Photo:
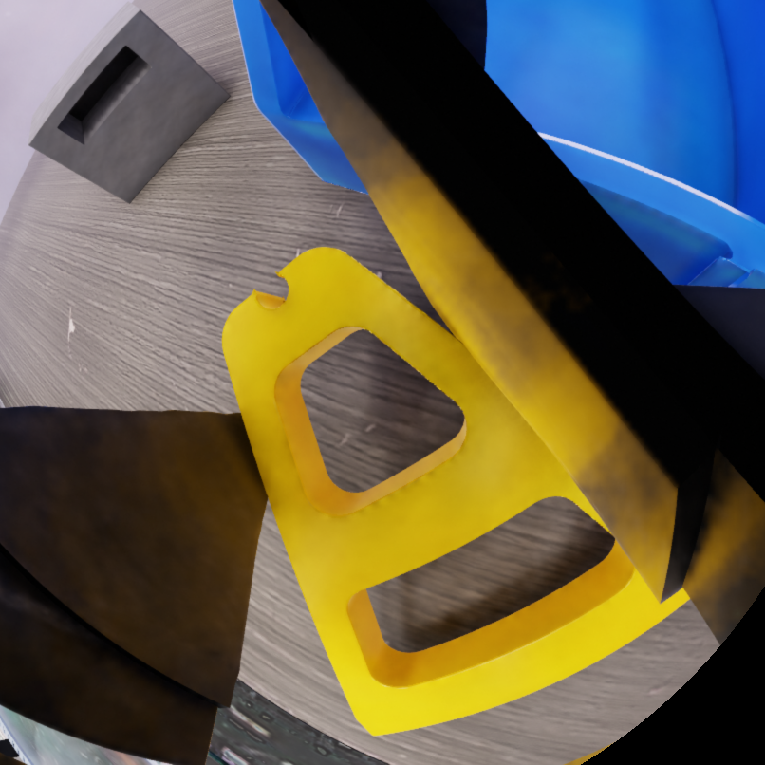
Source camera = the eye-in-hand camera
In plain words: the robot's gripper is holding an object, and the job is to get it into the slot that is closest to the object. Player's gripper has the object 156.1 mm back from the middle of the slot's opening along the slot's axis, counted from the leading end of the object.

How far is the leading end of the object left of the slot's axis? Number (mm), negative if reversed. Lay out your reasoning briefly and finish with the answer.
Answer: Leading end at [279, 284], slot at [103, 96]
Gap along the axis ≈ 156.1 mm
Pushed straight in, it lands at [146, 80]
Its miss has a component of 46.1 px right
Scale that way ≈ 1.89 px/mm
Offset = 46.1 / 1.89 = 24.4 mm
Answer: -24.4
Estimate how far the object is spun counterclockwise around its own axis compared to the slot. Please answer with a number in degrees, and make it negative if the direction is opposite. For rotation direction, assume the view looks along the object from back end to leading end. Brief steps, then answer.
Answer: Across its leading end, its midline runs from [239, 317] to [322, 249]
Matched to the slot, that would run from [238, 317] to [322, 249]
So it's rolled about 1° counterclockwise
Answer: 1
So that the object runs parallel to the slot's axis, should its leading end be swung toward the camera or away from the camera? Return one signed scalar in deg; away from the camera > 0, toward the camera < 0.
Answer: 13
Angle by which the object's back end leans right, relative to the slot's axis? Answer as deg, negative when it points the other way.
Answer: 2
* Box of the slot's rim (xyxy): [56, 44, 152, 145]
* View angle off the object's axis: 69 deg
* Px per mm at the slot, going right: 1.9
